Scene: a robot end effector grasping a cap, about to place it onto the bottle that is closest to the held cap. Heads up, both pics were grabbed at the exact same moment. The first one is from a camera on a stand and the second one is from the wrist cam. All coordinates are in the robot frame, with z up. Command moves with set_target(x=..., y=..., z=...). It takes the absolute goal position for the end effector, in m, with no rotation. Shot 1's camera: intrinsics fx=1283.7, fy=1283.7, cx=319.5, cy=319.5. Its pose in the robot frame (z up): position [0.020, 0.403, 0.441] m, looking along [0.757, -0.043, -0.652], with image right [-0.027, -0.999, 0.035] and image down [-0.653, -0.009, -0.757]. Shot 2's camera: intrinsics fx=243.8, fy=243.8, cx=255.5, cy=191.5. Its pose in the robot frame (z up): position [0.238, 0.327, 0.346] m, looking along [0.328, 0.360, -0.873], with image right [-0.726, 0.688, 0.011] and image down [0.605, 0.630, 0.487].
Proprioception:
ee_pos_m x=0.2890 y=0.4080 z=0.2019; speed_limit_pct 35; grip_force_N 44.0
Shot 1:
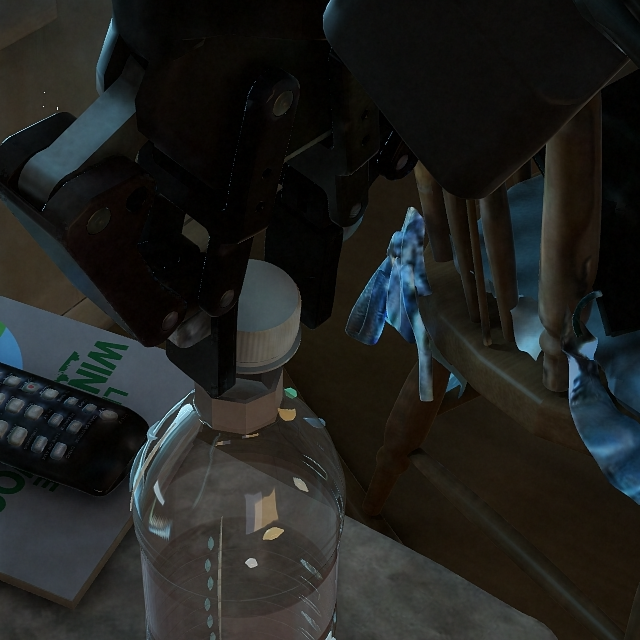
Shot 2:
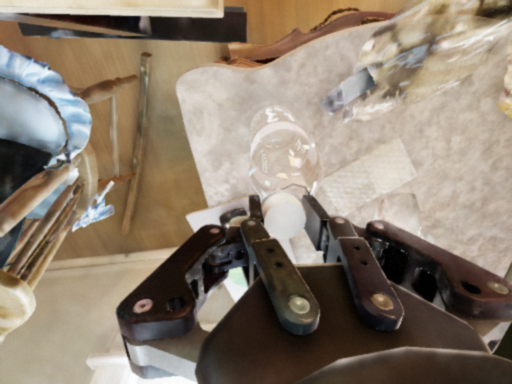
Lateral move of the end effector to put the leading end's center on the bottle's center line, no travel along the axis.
set_target(x=0.2779, y=0.4099, z=0.2019)
